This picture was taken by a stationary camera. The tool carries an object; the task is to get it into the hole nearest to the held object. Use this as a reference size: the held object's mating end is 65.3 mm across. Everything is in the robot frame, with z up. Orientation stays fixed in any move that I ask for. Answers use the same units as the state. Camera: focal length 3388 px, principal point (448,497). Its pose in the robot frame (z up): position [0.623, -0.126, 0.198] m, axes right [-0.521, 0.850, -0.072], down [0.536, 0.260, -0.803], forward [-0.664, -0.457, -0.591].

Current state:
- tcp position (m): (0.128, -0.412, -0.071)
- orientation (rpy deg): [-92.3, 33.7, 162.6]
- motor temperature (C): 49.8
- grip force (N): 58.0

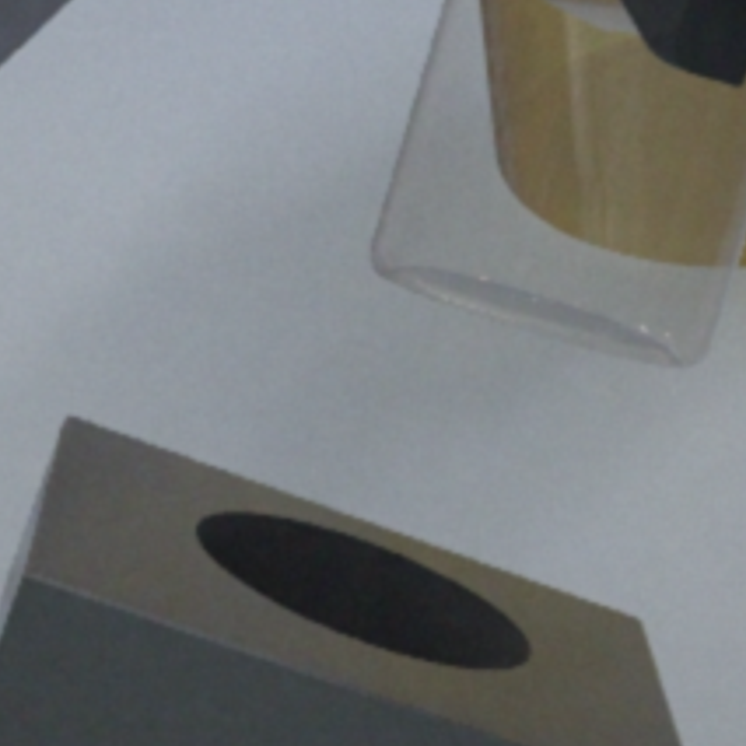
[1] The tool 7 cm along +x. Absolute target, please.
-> (0.198, -0.412, -0.071)
